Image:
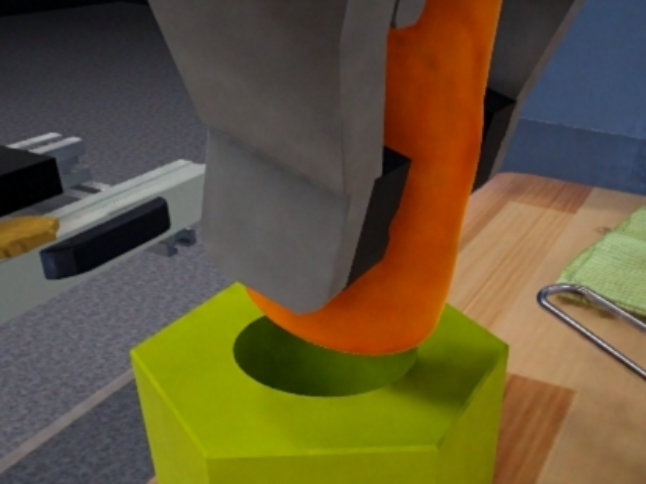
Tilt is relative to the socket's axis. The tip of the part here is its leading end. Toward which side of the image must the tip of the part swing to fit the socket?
Right

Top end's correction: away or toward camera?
away

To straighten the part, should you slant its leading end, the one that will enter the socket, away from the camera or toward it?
toward

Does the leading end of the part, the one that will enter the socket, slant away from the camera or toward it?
away

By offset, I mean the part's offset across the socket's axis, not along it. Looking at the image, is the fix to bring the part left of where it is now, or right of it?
The fix is to bring it left.

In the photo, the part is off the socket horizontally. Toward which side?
The right side

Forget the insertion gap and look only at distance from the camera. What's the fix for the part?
Move it away from the camera.

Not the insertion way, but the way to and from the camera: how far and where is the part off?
6.9 mm too close to the camera

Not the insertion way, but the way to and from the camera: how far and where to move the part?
6.9 mm farther from the camera
